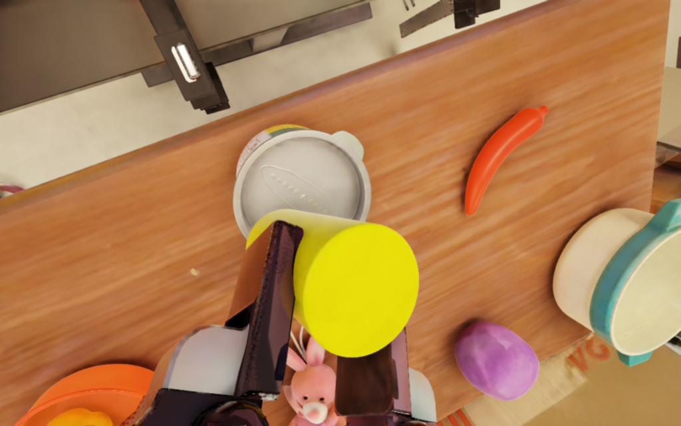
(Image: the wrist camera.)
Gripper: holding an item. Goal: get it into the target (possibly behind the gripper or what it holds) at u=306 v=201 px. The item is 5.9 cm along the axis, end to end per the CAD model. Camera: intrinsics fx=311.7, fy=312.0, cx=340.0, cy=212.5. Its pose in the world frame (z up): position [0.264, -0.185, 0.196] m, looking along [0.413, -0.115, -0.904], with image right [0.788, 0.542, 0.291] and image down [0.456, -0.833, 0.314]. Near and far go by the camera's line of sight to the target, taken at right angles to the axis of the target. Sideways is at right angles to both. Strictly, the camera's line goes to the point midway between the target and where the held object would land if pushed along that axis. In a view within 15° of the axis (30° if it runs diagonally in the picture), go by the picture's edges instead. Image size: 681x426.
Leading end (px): (285, 247)
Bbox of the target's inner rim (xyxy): [241, 137, 365, 258]
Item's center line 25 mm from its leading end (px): (308, 260)
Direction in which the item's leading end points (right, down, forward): [-0.46, -0.07, 0.89]
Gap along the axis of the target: 28.1 mm
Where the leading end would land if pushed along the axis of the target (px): (277, 222)
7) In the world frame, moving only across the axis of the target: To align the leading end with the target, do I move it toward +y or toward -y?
+y
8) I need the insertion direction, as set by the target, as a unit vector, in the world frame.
[0.00, 0.00, -1.00]
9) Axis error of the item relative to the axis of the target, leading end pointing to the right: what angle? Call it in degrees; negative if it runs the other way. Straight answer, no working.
-14.8
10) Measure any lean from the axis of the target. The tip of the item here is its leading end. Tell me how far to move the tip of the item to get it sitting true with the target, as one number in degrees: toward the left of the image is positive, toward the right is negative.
-14.8°
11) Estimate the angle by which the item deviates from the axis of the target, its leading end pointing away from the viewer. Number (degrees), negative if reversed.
8.4
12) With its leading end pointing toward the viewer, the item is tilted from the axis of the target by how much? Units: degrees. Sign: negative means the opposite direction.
-8.4
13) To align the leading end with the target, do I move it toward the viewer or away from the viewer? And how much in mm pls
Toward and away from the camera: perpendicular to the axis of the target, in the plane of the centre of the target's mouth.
3.1 mm toward
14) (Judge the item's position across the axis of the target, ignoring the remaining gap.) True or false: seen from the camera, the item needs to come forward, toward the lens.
True
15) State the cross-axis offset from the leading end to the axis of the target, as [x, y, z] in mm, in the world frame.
[6.8, 15.4, 0.0]
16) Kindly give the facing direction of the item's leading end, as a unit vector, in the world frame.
[-0.03, -0.29, -0.96]
